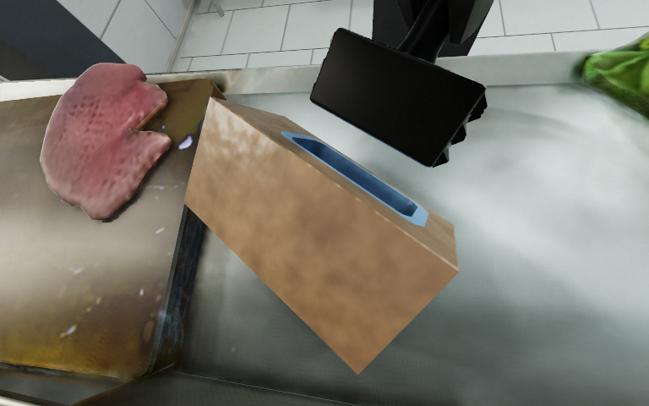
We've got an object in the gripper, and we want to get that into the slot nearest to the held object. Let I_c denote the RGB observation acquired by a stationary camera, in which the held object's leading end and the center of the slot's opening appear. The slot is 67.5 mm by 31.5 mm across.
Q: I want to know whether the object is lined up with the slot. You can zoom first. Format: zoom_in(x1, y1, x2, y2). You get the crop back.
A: zoom_in(190, 0, 520, 330)
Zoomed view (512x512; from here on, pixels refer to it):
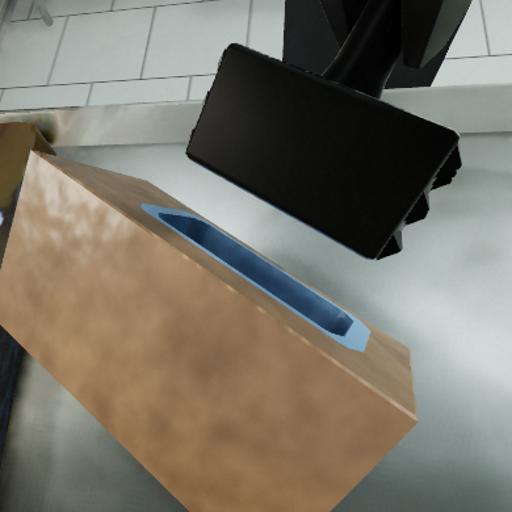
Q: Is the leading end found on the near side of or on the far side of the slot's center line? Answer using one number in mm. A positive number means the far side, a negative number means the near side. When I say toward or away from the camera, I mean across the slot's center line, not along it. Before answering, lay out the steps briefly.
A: Leading end at [284, 208], slot at [255, 266]
Gap along the axis ≈ 19.3 mm
Pushed straight in, it lands at [251, 265]
Its miss has a component of 0.9 px to the near side
Scale that way ≈ 0.71 px/mm
Offset = 0.9 / 0.71 = 1.3 mm
=> -1.3
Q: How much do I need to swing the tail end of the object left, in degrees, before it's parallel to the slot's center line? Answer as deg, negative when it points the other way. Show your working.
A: Leading end at [284, 208]
50 mm back along its center line: [392, 12]
If it were straight, that would be at [395, 15]
The difference has a component of 4.0 px left
At about 4.22 px/mm, that's 4.0 / 4.22 = 0.9 mm
Its tail end leans asin(0.9 / 50) = 1° that way, so its leading end points right
=> -1
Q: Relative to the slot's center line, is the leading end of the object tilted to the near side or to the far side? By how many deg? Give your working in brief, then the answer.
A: If it were straight, the object would be seen about 87° from end-on
It's seen about 86° from end-on
Its tail end leans 87 - 86 = 1° to the near side, so its leading end points to the far side
=> Far side, 1 degree
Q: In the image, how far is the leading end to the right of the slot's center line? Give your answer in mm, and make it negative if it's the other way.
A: -1.3
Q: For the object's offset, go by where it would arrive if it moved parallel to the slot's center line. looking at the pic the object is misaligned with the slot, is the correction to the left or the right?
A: to the right
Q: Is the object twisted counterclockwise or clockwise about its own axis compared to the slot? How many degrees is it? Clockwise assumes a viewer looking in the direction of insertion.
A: Clockwise, 1 degree
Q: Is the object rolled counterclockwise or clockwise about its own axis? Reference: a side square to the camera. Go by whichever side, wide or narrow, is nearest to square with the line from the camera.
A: Clockwise
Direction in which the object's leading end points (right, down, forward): [-0.43, 0.81, 0.40]
